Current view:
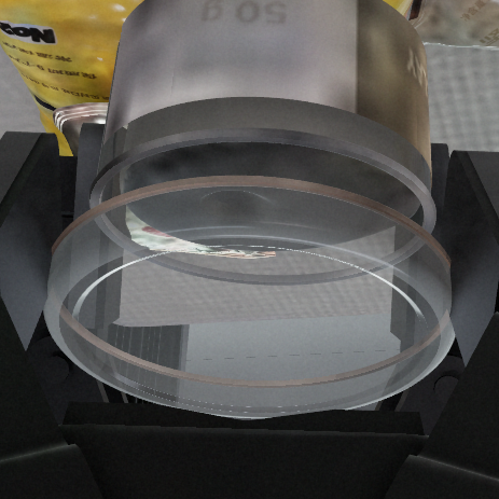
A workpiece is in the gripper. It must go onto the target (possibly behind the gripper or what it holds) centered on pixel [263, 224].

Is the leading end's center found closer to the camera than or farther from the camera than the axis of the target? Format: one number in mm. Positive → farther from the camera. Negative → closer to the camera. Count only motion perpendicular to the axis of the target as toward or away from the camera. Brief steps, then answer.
Leading end at (253, 294), target at (263, 224)
Gap along the axis ≈ 17.0 mm
Pushed straight on, it lands at (257, 196)
Its miss has a component of 27.6 px closer to the camera
Scale that way ≈ 2.61 px/mm
Offset = 27.6 / 2.61 = 10.6 mm
=> -10.6
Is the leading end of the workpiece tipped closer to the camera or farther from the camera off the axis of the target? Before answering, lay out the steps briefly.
Leading end at (253, 294)
10 mm back along its center line: (249, 352)
If it were straight, that would be at (250, 356)
The difference has a component of 3.1 px closer to the camera
At about 2.09 px/mm, that's 3.1 / 2.09 = 1.5 mm
Its tail end leans asin(1.5 / 10) = 9° that way, so its leading end points farther from the camera
=> Farther
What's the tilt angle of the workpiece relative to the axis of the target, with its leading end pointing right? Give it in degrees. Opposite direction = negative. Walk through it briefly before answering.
Leading end at (253, 294)
10 mm back along its center line: (249, 352)
If it were straight, that would be at (250, 356)
The difference has a component of 0.4 px left
At about 6.67 px/mm, that's 0.4 / 6.67 = 0.1 mm
Its tail end leans asin(0.1 / 10) = 1° that way, so its leading end points right
=> +1
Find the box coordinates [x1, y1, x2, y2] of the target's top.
[89, 138, 436, 288]
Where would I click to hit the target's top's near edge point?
(268, 138)
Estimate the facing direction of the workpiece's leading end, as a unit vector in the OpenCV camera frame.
[0.02, -0.82, 0.58]
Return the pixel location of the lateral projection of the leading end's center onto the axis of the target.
(259, 317)
